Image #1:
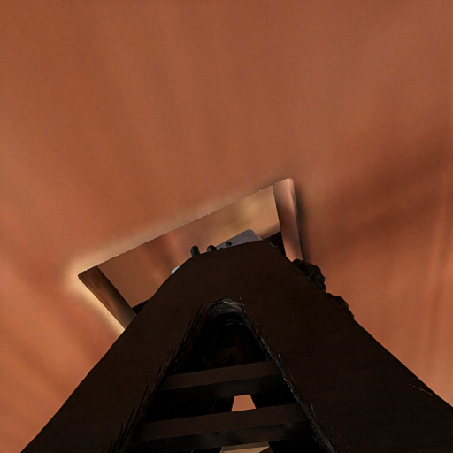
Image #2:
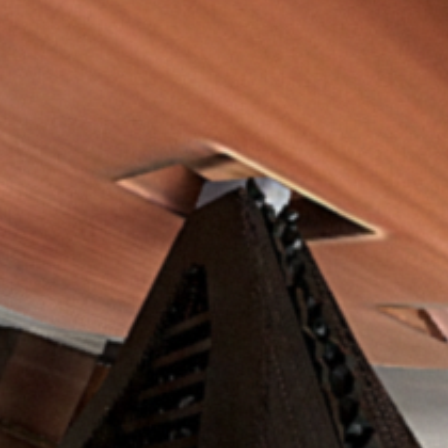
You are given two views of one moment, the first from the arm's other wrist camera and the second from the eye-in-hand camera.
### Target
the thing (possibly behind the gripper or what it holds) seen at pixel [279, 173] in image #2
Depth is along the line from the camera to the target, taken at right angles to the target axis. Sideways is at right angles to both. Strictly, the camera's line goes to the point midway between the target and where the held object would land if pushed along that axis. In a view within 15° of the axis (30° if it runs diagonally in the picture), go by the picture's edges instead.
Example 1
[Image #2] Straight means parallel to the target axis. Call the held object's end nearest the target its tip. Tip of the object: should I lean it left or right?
Left.
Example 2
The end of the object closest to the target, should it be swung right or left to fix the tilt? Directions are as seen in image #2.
It should be swung left.
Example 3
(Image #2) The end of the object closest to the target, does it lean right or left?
It leans right.
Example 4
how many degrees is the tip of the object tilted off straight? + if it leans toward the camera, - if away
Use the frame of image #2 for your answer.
+4°
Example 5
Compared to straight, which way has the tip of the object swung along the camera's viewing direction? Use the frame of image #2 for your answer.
Toward the camera
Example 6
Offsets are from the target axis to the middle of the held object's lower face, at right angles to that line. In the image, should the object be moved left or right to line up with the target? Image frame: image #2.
Right
